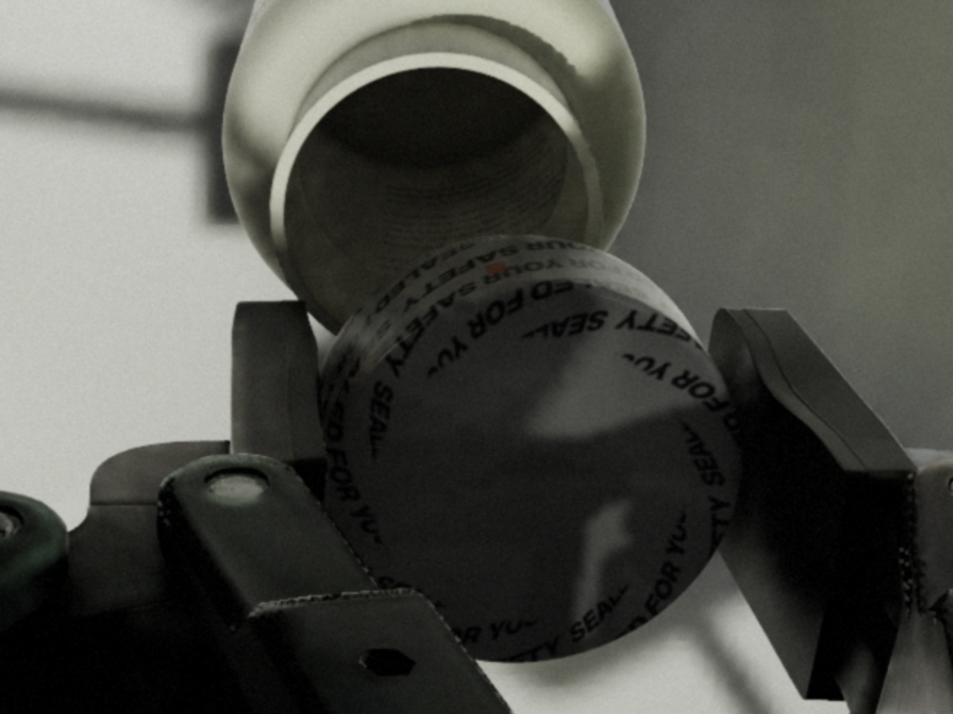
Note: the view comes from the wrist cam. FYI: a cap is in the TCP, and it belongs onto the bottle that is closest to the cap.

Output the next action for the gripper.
Tilt the cap's tail end 6.2 degrees to the left, pivoting on its leading end. Move the cap 5 mm to the left and 20 mm toward the viewer. Then push it straight on.
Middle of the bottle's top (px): x=434, y=217
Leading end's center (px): x=500, y=406
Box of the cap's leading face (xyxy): [320, 233, 682, 564]
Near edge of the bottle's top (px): x=418, y=52
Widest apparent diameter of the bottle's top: 336 px
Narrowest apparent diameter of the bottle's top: 312 px
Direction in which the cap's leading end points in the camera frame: [-0.02, -0.42, 0.91]
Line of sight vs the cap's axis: 26.4 degrees
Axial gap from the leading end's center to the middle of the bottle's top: 4 mm
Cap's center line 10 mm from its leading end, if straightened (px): x=506, y=453
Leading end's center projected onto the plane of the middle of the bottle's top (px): x=498, y=390
